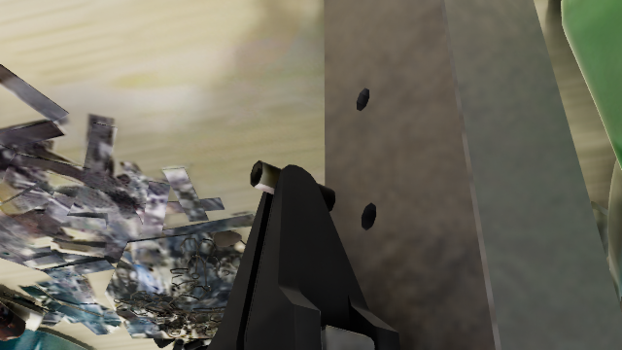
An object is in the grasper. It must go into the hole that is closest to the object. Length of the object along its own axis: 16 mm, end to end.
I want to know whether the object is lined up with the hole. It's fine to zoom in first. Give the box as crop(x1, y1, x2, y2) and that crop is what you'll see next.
crop(200, 120, 390, 310)
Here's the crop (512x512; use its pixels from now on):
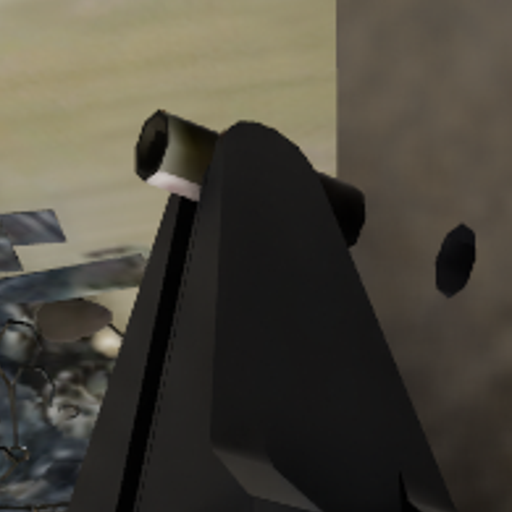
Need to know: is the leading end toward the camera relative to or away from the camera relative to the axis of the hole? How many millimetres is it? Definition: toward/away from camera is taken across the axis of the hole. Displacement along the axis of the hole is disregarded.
toward, 3 mm
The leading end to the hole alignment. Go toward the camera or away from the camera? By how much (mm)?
away, 3 mm
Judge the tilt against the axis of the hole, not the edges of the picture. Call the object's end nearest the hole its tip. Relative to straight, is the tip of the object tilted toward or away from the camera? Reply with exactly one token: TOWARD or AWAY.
AWAY
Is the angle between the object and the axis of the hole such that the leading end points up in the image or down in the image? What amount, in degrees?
0°
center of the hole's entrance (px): (455, 260)
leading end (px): (347, 218)
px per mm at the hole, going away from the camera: 7.1
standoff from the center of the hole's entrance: 11 mm
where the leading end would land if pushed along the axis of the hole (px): (472, 267)
